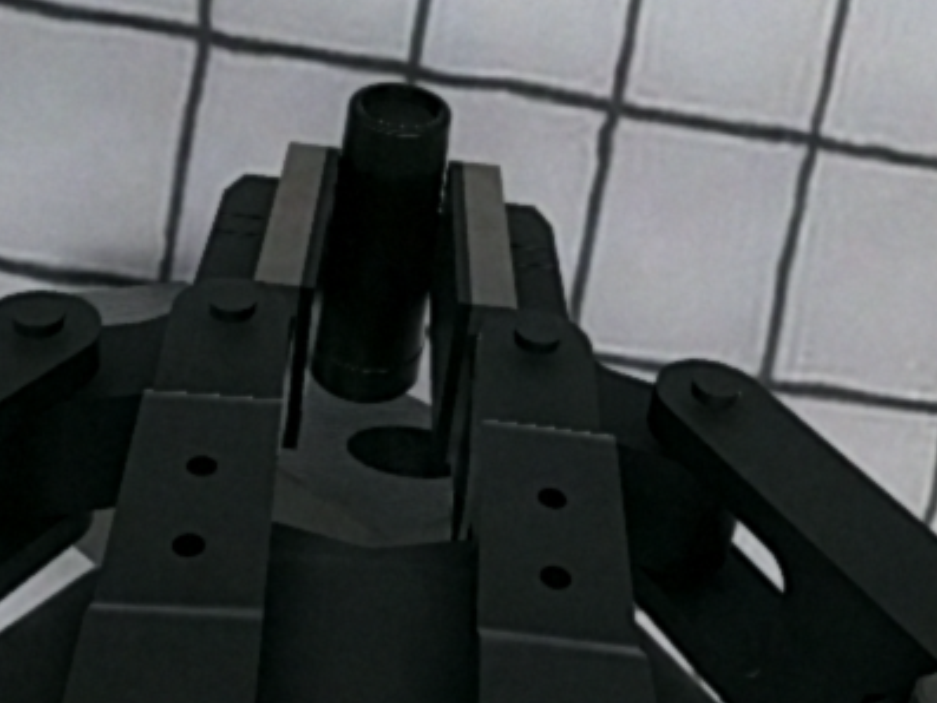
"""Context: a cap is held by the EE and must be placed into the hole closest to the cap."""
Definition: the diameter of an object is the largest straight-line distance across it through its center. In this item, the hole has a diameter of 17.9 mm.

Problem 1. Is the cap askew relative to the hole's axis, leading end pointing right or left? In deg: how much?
left, 1°
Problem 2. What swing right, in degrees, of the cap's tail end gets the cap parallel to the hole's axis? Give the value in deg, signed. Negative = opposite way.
-1
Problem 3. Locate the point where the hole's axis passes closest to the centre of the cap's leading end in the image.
[418, 399]
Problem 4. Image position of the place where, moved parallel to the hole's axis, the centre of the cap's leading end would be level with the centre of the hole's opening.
[357, 416]
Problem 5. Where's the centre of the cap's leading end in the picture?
[363, 367]
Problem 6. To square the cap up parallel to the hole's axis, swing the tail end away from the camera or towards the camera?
away
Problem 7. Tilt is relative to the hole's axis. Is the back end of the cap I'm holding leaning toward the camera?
Yes.
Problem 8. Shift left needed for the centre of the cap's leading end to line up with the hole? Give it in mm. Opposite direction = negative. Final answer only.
-8.1
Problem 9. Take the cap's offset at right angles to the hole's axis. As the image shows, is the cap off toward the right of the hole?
No
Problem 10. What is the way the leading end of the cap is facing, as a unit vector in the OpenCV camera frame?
[-0.15, 0.87, 0.46]
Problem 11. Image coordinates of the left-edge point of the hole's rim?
[346, 443]
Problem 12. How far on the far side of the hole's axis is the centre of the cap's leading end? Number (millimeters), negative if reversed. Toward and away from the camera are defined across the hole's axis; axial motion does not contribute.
10.2
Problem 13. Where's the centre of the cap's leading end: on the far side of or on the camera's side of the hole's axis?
far side
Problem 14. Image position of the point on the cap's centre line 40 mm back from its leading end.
[397, 129]
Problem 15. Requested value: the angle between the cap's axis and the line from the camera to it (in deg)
50°
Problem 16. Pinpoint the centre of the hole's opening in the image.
[411, 451]
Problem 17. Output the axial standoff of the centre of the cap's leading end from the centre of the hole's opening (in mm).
7.4 mm
